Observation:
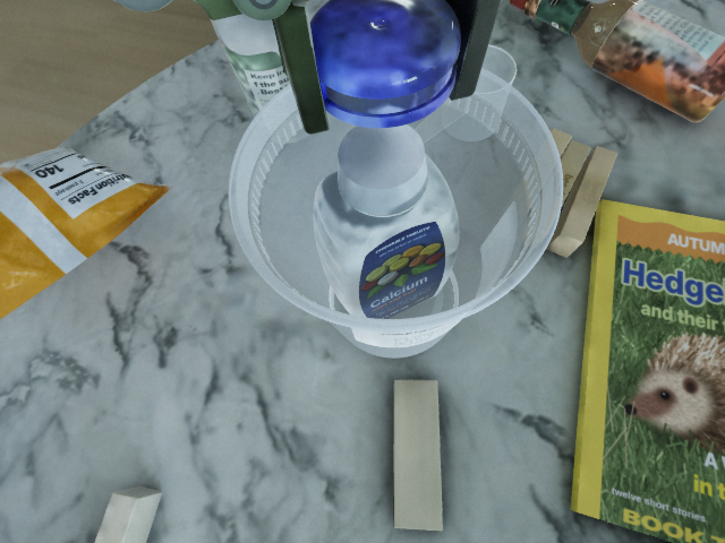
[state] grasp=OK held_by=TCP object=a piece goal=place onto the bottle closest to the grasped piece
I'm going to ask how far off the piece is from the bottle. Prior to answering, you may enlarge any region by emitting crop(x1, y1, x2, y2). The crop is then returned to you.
crop(240, 10, 510, 280)
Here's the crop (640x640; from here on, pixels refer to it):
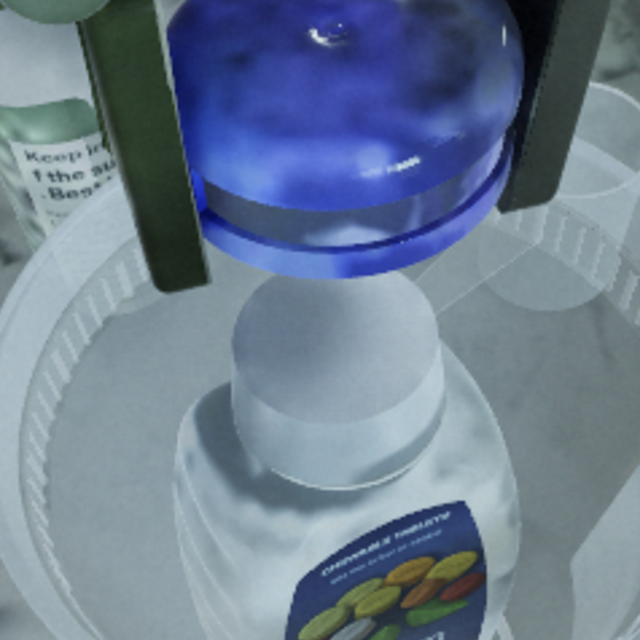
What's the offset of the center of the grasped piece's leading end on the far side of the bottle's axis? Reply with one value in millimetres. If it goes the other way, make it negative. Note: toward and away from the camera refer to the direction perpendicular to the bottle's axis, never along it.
+2.1
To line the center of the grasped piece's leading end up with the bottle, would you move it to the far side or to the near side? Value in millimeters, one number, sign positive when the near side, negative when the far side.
+2.1
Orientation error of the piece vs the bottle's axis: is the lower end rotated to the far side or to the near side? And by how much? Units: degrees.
Near side, 4 degrees
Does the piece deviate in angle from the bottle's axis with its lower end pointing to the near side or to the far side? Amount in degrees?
Near side, 4 degrees
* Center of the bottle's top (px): [334, 336]
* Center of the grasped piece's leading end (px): [339, 157]
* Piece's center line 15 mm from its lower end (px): [335, 31]
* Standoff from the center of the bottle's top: 30.0 mm
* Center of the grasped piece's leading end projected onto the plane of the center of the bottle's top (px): [345, 324]
